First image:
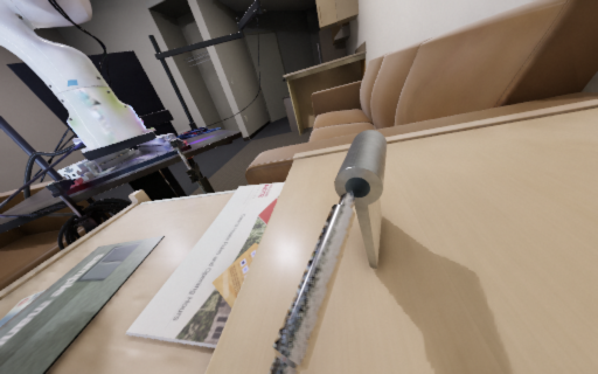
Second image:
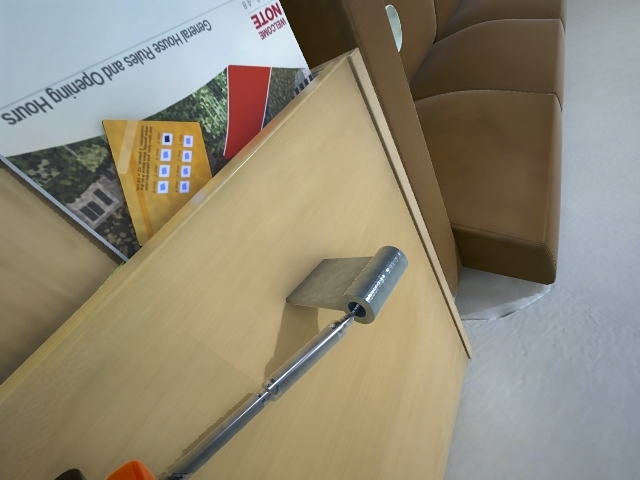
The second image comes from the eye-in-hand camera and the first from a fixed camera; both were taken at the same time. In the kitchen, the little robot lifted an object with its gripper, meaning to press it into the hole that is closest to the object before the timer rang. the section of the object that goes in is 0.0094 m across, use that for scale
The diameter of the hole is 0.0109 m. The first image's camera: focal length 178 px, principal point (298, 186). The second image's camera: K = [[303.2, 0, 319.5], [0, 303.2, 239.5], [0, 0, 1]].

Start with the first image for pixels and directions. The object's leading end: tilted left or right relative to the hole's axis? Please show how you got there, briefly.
Leading end at (350, 190)
50 mm back along its center line: (301, 323)
If it were straight, that would be at (310, 319)
The difference has a component of 8.1 px left
At about 4.37 px/mm, that's 8.1 / 4.37 = 1.9 mm
Its back end leans asin(1.9 / 50) = 2° that way, so its leading end points right
So: Right

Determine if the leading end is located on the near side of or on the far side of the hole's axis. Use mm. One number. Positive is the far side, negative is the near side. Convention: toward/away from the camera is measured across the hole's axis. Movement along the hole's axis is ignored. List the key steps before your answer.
The first image: leading end at (350, 190), hole at (357, 187)
The second image: leading end at (354, 313), hole at (356, 309)
Let g be the gap along the axis, d the offset away from the first image's camera, and s the offset to the right in the first image
s ≈ -2.2 mm
In the first image it looks 1.9 mm out along the axis: 0.58 g + 0.82 d + 0.02 s = 1.9
In the second image it looks 2.6 mm out along the axis: 0.82 g + 0.22 d + 0.53 s = 2.6
Solving: g = 4.9 mm, d = -1.1 mm
So: -1.1

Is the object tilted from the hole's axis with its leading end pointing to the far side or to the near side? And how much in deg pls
10° to the near side
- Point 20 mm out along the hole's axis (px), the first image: (348, 218)
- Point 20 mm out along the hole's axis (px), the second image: (338, 336)
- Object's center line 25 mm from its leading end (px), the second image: (321, 344)
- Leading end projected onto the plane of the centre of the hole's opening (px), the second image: (358, 307)
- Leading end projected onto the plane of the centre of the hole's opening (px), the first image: (352, 184)
